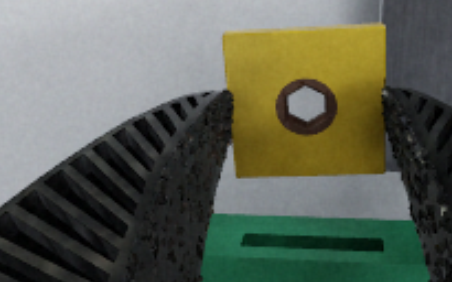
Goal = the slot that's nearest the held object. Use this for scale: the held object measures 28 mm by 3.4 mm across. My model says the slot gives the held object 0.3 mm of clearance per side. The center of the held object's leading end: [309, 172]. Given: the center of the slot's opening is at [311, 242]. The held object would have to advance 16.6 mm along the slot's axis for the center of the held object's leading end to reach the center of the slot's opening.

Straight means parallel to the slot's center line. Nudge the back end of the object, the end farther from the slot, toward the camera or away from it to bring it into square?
Toward the camera
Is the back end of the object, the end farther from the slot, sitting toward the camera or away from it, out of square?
Away from it
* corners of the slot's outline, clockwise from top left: [244, 233], [382, 238], [383, 252], [240, 245]
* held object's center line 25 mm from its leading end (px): [303, 45]
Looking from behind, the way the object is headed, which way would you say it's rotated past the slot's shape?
Counterclockwise.
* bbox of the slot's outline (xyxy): [240, 233, 383, 252]
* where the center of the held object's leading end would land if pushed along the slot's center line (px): [312, 242]
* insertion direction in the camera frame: [0.06, 0.92, 0.39]
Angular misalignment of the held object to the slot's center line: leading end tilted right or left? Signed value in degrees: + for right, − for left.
0
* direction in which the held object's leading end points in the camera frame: [0.06, 0.94, 0.33]
